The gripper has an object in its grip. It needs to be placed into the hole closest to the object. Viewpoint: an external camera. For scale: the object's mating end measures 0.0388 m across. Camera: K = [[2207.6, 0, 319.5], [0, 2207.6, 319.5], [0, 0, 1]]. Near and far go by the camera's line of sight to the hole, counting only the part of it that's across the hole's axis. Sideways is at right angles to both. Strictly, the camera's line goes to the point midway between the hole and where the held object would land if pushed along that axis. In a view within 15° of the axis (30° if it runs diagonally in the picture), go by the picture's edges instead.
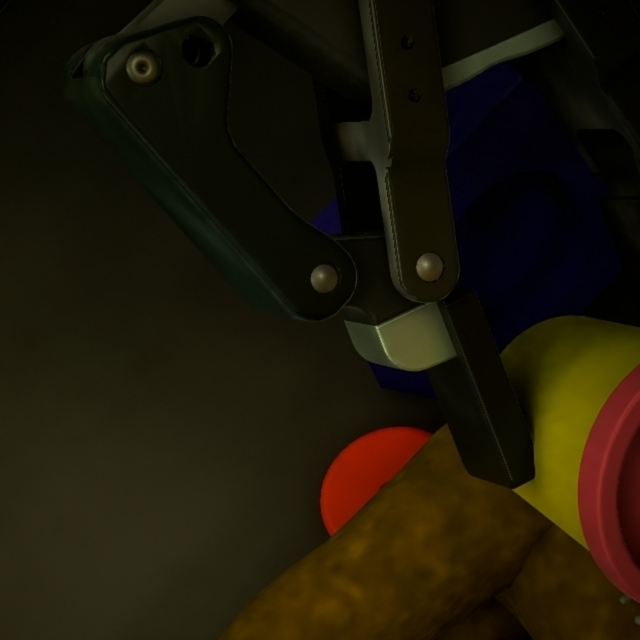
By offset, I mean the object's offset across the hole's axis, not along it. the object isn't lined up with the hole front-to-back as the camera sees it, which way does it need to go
back, away from the camera
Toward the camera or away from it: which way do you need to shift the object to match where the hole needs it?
Away
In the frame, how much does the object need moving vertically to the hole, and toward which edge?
18.5 mm, toward the top edge
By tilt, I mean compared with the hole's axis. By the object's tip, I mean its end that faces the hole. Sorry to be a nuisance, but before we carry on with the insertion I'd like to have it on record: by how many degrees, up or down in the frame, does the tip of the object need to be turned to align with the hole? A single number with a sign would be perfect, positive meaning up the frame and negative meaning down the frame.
+9°
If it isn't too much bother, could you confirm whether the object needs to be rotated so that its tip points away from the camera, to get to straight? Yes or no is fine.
No
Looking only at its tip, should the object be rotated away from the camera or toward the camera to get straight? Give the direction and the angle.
Toward the camera, 17°
